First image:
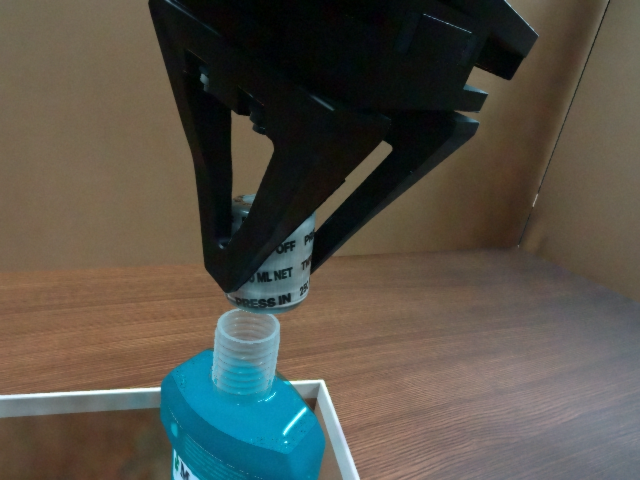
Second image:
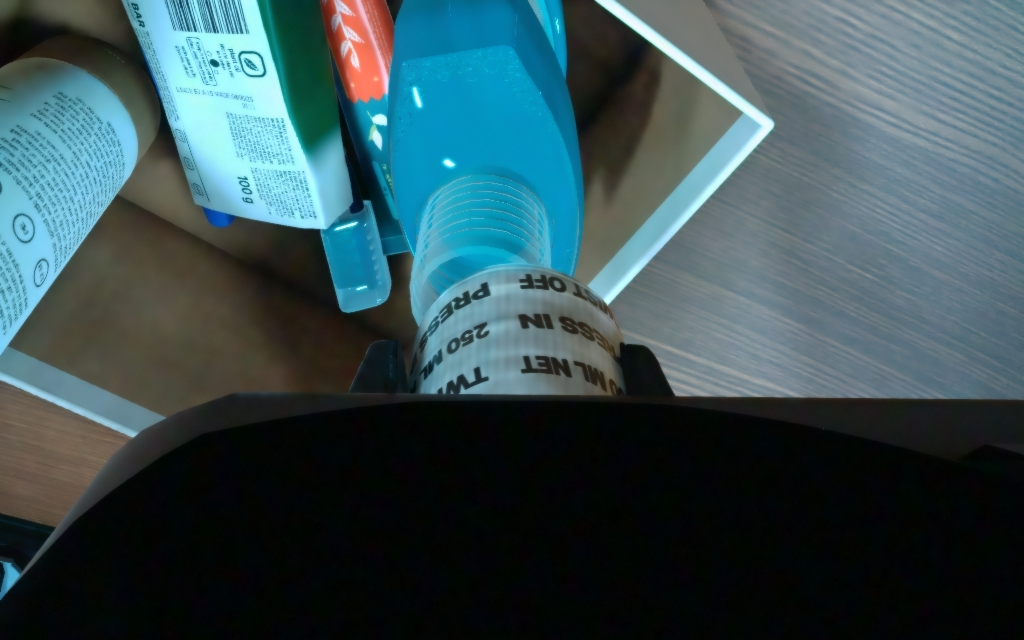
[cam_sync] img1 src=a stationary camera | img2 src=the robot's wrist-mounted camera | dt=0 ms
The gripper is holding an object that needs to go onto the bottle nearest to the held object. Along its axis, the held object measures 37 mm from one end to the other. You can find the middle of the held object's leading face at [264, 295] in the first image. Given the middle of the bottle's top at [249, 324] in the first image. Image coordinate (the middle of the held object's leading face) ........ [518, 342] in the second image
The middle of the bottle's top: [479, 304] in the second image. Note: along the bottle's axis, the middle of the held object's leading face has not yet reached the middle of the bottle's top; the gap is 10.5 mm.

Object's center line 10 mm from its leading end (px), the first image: [266, 271]
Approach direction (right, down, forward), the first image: [-0.16, 0.92, 0.35]
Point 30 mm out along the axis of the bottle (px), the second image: [471, 429]
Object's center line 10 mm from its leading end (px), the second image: [518, 381]
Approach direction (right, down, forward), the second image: [0.01, -0.60, 0.80]
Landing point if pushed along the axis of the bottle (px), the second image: [518, 304]
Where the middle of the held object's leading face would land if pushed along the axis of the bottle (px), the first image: [262, 318]
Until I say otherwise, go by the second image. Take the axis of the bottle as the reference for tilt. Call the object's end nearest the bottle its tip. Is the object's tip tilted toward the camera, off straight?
No.
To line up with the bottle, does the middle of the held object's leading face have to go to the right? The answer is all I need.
No
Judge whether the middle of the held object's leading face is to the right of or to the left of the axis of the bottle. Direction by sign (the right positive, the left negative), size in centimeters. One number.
0.65
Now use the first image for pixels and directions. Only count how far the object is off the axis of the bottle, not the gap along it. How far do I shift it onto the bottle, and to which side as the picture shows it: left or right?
4.6 mm to the left
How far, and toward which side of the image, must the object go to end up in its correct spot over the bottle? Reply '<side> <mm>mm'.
left 4.6mm
